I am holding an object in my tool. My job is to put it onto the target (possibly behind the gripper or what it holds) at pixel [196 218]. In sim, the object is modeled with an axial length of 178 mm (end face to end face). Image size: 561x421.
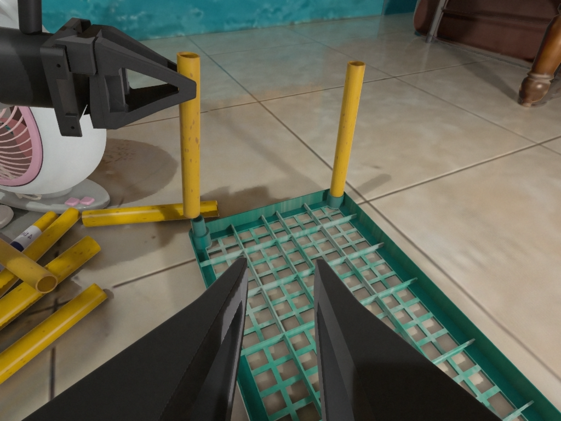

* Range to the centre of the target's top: 40.2 cm
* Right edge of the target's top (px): (203, 217)
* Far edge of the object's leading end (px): (190, 207)
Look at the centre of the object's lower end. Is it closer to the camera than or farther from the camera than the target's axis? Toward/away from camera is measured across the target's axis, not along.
Farther
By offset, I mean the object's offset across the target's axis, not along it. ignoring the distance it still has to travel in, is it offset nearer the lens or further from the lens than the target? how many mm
further from the lens, 6 mm
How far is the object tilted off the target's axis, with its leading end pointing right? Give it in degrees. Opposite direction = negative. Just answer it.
-8
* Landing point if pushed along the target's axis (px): (192, 216)
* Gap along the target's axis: 0.005 m
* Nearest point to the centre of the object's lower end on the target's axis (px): (196, 215)
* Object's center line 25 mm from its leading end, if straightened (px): (187, 196)
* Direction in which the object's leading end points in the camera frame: [-0.16, 0.77, 0.62]
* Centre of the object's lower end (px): (191, 213)
